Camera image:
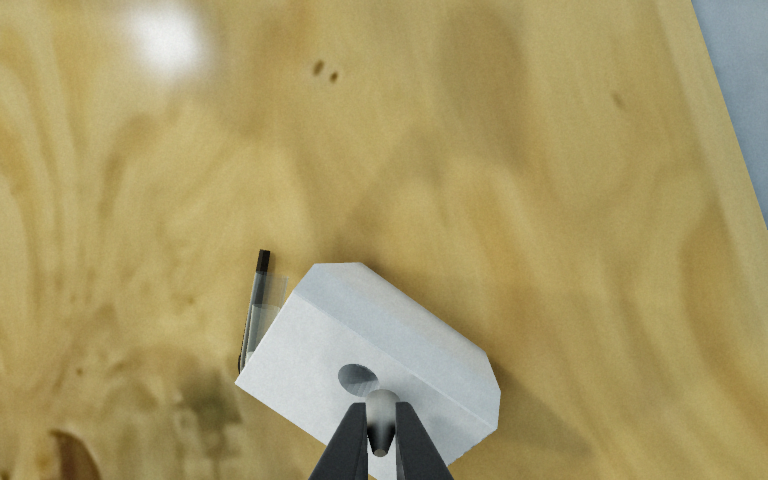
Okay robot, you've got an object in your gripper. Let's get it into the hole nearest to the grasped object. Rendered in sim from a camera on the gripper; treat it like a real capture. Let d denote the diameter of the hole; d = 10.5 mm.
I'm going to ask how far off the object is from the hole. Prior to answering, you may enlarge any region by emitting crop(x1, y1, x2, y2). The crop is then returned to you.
crop(310, 320, 460, 470)
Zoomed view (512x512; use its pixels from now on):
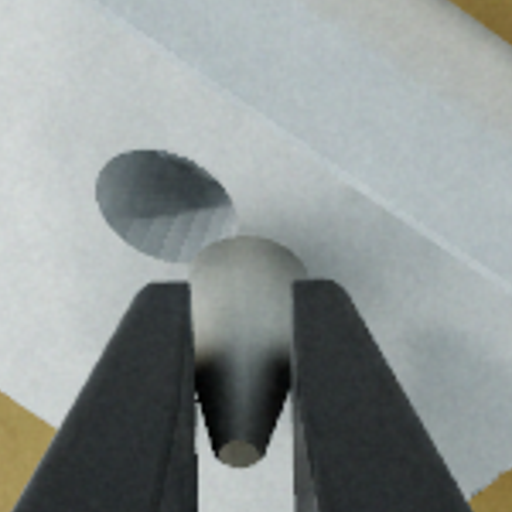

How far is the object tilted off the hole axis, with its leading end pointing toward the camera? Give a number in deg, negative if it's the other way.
-8

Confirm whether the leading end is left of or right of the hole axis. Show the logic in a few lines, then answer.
Leading end at (247,284), hole at (165,207)
Gap along the axis ≈ 1.2 mm
Pushed straight in, it lands at (251,272)
Its miss has a component of 104.3 px right
Scale that way ≈ 14.32 px/mm
Offset = 104.3 / 14.32 = 7.3 mm
Answer: right

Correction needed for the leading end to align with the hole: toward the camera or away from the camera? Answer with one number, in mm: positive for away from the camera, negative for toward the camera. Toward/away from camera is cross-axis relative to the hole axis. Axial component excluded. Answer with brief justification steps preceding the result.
Leading end at (247,284), hole at (165,207)
Gap along the axis ≈ 1.2 mm
Pushed straight in, it lands at (251,272)
Its miss has a component of 23.2 px away from the camera
Scale that way ≈ 9.84 px/mm
Offset = 23.2 / 9.84 = 2.4 mm
Answer: -2.4

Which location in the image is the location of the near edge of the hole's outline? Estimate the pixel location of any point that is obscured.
(185,157)

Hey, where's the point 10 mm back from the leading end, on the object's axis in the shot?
(241,397)

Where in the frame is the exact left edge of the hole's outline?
(97,177)

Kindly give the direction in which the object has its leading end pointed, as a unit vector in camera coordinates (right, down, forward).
[0.03, -0.41, 0.91]

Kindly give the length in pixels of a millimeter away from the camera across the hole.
9.9

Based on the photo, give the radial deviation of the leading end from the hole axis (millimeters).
7.7 mm
